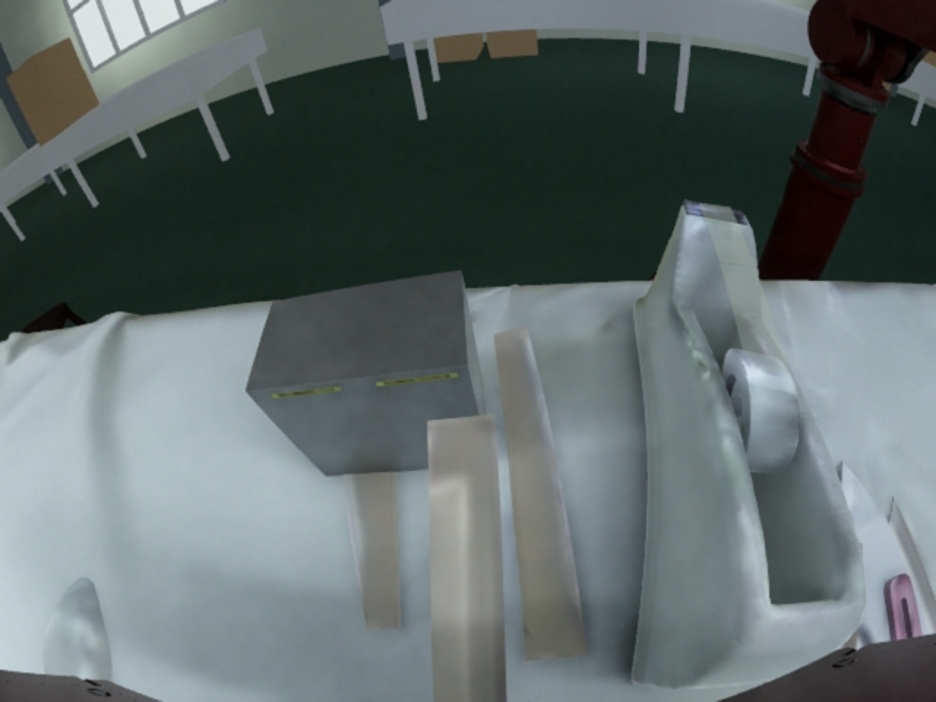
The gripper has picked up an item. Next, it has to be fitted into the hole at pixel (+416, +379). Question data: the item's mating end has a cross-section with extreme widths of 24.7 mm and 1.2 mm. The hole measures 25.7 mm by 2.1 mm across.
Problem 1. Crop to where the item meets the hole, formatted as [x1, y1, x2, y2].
[210, 322, 590, 702]
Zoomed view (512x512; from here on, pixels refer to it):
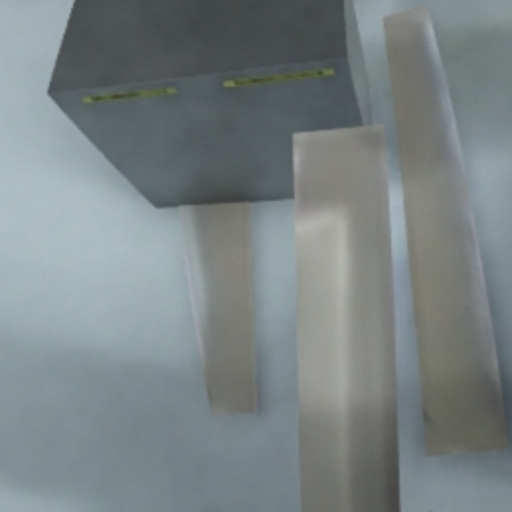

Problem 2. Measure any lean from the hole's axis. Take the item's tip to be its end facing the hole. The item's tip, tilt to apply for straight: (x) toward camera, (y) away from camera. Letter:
y

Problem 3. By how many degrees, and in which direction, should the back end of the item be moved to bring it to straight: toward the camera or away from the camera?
6°, toward the camera

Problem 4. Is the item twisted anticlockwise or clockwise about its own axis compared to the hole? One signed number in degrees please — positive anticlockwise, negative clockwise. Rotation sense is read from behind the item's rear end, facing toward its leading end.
-5

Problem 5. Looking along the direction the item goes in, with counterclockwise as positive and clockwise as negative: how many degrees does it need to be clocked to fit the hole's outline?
5°

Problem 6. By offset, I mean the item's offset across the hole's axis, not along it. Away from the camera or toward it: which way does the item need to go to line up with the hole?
toward

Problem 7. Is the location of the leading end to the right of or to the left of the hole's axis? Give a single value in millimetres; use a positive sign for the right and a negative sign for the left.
+16.4

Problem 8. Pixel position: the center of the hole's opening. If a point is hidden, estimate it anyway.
(277, 78)

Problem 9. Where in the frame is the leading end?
(338, 127)

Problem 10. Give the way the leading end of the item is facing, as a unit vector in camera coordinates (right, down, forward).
[-0.05, -0.84, 0.54]

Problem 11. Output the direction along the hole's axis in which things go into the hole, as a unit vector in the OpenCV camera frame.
[-0.05, -0.77, 0.63]

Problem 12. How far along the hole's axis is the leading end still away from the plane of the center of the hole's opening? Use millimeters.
14.0 mm

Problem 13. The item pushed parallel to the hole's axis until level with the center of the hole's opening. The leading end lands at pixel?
(336, 85)

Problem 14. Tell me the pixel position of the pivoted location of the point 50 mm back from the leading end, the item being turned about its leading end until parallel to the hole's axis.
(347, 308)

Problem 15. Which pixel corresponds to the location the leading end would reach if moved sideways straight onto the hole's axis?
(277, 120)

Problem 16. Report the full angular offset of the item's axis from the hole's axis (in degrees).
6 degrees
